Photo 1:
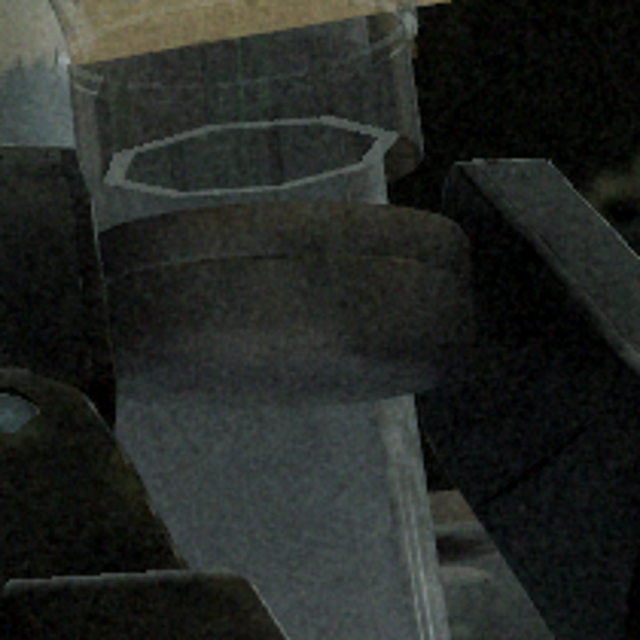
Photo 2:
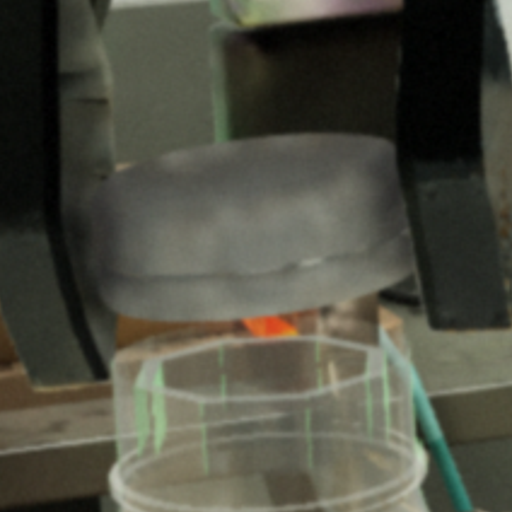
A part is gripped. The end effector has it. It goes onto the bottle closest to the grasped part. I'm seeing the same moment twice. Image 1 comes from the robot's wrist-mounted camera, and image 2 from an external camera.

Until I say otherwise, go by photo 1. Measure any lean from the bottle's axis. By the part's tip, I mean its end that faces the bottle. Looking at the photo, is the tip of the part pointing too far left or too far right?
It's pointing too far right.

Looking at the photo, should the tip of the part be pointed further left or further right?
It should be pointed further left.

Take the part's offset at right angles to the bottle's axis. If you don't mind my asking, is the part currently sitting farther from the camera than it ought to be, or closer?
closer

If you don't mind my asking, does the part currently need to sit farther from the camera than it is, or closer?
farther

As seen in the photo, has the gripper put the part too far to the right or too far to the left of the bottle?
It has put it too far to the right.
